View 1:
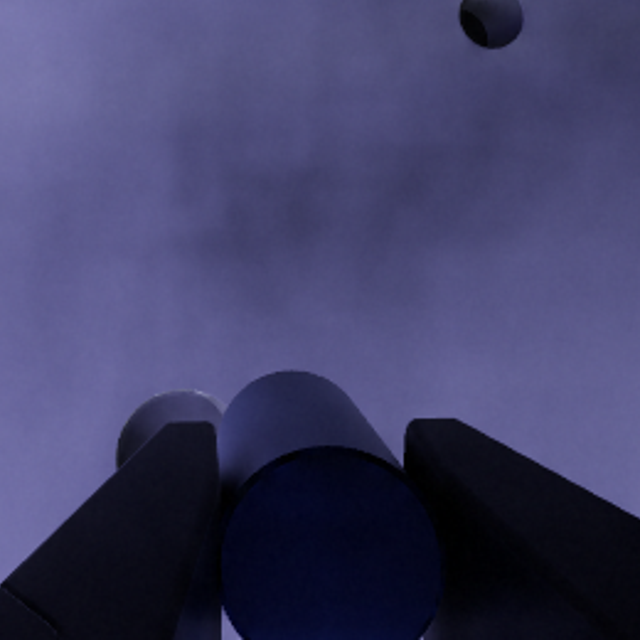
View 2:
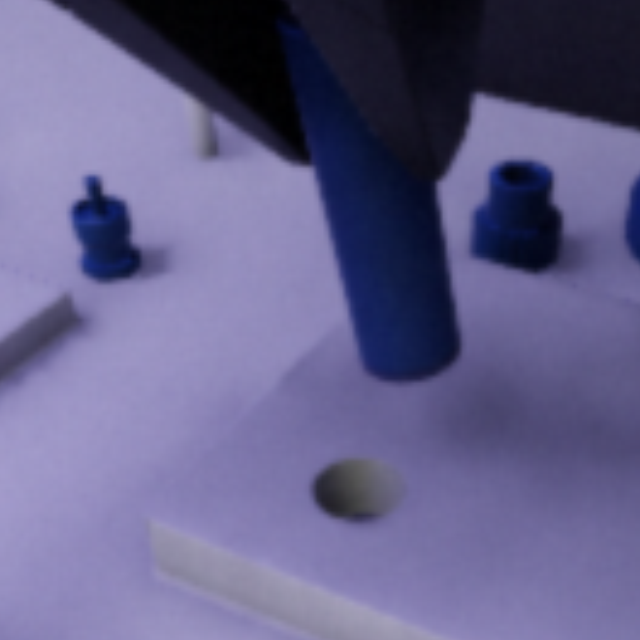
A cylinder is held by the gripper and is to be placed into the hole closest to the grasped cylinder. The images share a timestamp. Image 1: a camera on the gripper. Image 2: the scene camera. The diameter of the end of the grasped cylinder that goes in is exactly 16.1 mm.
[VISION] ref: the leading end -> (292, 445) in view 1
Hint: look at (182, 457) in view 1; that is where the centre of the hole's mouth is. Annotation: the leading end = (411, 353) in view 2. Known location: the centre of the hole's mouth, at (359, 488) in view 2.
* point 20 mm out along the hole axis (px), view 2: (354, 394)
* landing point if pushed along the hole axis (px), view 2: (411, 491)
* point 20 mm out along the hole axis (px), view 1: (202, 473)
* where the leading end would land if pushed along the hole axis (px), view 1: (248, 427)
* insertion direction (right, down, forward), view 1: [-0.12, 0.13, 0.98]
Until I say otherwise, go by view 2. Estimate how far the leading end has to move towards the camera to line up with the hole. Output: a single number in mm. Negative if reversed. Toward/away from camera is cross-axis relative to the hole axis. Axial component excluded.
-1.2
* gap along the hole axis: 28.4 mm
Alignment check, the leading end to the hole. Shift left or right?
left
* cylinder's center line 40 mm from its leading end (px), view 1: (321, 532)
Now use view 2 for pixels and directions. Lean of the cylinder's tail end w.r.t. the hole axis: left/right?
left
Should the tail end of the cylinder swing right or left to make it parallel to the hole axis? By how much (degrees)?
right, 9 degrees
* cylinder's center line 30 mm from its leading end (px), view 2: (373, 165)
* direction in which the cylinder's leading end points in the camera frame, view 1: [0.02, 0.05, 1.00]
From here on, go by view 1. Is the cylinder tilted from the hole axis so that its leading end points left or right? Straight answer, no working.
right
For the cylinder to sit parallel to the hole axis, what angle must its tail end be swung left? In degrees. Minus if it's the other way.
-8
